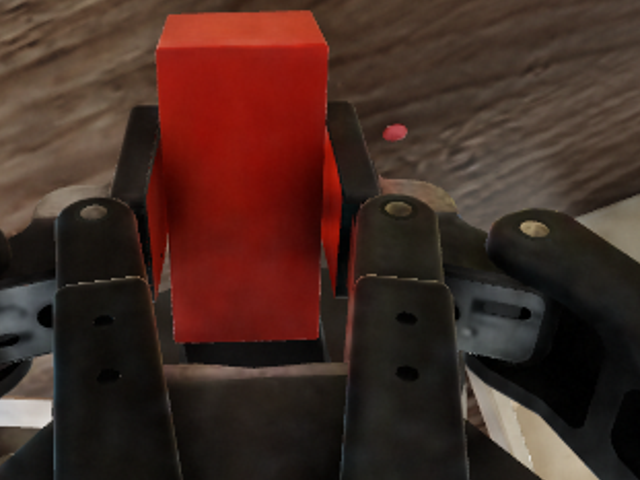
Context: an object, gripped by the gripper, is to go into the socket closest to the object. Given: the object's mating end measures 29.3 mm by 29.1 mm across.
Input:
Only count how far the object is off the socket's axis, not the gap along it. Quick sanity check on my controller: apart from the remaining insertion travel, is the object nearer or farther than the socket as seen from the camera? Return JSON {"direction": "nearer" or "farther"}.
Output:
{"direction": "nearer"}
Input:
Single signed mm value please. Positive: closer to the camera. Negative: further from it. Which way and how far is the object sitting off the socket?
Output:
4.0
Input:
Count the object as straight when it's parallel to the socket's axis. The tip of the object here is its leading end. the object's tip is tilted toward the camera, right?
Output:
no
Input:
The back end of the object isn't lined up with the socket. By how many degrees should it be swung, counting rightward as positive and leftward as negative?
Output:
-7°
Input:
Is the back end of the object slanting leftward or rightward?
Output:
It slants rightward.
